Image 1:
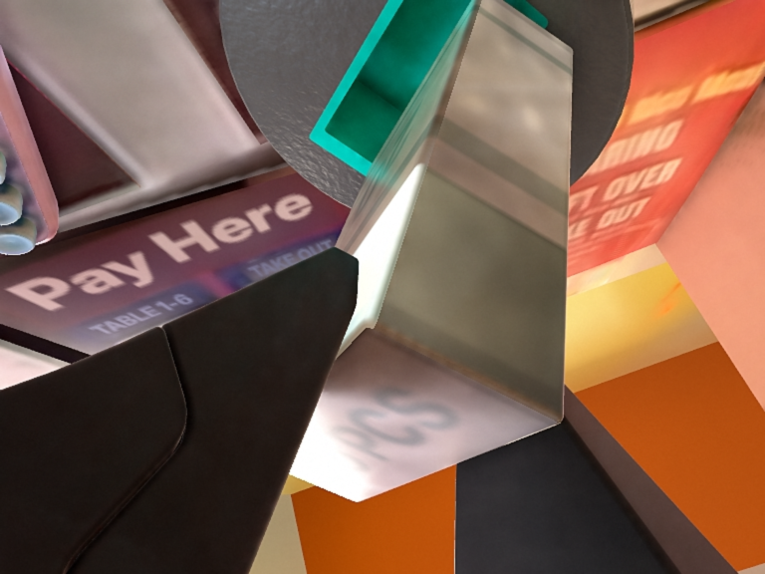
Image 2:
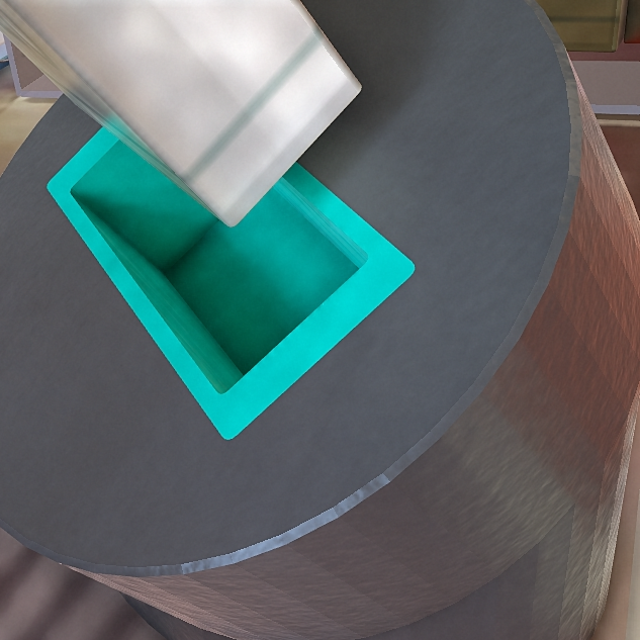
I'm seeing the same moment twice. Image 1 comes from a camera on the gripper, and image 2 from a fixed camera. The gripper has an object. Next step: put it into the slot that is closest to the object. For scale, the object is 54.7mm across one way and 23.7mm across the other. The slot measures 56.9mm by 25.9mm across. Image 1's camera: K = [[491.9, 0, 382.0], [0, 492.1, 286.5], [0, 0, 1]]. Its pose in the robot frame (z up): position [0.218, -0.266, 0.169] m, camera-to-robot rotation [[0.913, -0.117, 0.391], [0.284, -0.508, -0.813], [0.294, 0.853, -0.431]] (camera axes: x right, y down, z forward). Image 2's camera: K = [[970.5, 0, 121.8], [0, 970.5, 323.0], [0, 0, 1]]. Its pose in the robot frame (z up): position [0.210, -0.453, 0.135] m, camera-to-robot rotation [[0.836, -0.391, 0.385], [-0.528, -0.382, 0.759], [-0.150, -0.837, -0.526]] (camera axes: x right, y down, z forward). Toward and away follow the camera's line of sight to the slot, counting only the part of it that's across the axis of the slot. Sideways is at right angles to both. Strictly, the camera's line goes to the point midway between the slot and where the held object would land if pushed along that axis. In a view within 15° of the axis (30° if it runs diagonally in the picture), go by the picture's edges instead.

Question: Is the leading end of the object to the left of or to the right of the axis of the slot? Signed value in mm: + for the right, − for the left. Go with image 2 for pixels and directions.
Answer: 12.2
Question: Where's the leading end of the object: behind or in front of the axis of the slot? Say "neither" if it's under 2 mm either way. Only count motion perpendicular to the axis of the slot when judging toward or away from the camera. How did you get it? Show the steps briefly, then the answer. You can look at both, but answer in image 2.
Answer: Image 2: leading end at (196, 96), slot at (196, 218)
Image 1: leading end at (456, 118), slot at (407, 90)
Let g be the gap along the axis, d the offset away from image 2's camera, and s the offset to the right in image 2
s ≈ 12.2 mm
In image 2 it looks 12.3 mm out along the axis: 0.75 g + 0.66 d - 0.04 s = 12.3
In image 1 it looks 0.5 mm out along the axis: 0.57 g - 0.8 d + 0.16 s = 0.5
Solving: g = 9.5 mm, d = 8.6 mm
Answer: behind
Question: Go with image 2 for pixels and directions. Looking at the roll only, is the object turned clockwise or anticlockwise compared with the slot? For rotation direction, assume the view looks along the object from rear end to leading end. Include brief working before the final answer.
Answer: Across its leading end, its midline runs from (141, 157) to (252, 35)
Matched to the slot, that would run from (138, 155) to (256, 37)
So it's rolled about 5° anticlockwise
Answer: anticlockwise
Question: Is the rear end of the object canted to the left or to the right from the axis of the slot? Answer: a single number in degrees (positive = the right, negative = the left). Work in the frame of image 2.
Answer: 0
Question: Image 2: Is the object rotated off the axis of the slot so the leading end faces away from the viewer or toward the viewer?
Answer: toward
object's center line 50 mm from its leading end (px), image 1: (413, 263)
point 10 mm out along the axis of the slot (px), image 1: (397, 112)
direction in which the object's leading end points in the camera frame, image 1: [0.25, -0.75, 0.62]
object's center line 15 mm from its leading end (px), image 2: (134, 26)
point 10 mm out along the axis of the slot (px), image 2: (158, 181)
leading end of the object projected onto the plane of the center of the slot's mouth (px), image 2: (230, 135)
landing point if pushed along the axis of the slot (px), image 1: (463, 96)
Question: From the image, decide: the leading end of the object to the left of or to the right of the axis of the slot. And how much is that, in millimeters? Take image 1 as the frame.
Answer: right, 14.1 mm
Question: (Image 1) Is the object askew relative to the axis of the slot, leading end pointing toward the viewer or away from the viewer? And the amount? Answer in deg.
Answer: away, 4°
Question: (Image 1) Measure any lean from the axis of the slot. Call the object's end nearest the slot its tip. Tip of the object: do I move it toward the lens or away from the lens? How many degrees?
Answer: Toward the lens, 4°
